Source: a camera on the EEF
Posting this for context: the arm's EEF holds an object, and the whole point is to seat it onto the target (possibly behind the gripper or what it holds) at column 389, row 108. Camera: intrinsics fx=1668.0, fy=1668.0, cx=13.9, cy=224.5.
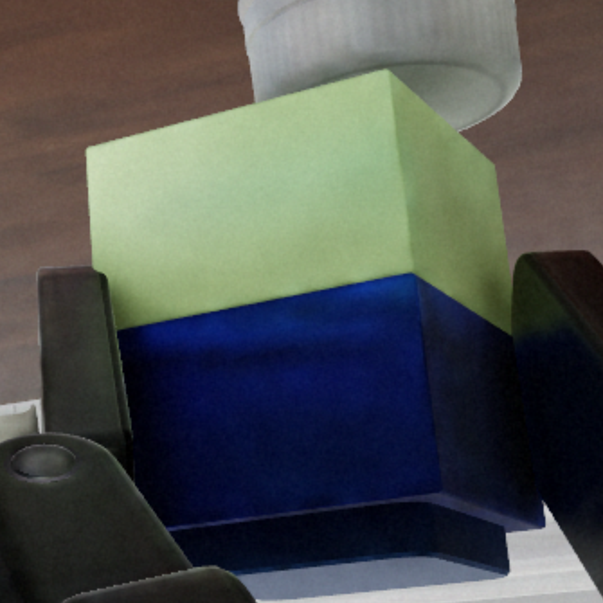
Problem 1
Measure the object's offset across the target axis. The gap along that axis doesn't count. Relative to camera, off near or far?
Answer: Near

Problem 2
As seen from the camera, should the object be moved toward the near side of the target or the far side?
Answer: far

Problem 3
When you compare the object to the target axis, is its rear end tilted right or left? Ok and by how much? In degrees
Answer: left, 0.5°

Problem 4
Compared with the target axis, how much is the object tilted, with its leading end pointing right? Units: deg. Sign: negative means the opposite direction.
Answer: 0.5

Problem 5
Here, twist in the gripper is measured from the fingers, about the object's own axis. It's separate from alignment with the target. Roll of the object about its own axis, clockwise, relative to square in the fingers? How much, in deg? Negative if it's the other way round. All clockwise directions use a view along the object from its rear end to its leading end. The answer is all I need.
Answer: -31.9
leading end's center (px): (295, 155)
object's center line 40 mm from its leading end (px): (336, 548)
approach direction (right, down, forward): [-0.05, -0.95, 0.31]
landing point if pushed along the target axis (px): (289, 100)
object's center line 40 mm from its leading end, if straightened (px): (339, 548)
